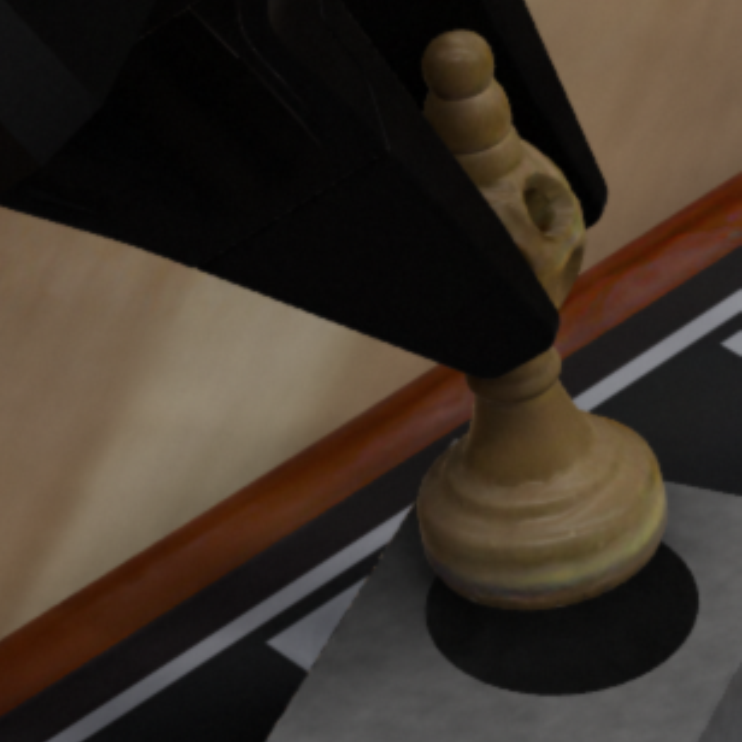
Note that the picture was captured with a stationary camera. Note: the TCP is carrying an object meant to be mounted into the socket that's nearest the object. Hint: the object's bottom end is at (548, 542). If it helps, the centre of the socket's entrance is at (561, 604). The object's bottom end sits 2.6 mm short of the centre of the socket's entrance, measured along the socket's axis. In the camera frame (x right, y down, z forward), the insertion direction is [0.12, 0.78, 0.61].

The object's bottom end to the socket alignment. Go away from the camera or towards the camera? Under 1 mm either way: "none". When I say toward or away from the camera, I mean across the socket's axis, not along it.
Towards
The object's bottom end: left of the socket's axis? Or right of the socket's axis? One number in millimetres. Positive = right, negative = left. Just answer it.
-0.9
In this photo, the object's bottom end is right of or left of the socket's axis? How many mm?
Left, 0.9 mm
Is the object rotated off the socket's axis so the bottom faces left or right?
Right
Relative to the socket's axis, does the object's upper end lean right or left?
Left
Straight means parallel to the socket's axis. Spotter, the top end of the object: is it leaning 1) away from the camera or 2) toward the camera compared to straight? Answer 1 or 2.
1
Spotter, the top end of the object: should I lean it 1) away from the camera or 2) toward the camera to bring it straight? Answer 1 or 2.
2
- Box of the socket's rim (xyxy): [425, 517, 698, 695]
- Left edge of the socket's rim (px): (424, 614)
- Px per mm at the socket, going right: 8.9
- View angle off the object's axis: 55°
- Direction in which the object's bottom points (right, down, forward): [0.22, 0.82, 0.52]
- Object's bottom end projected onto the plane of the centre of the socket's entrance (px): (550, 560)
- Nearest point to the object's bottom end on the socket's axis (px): (560, 587)
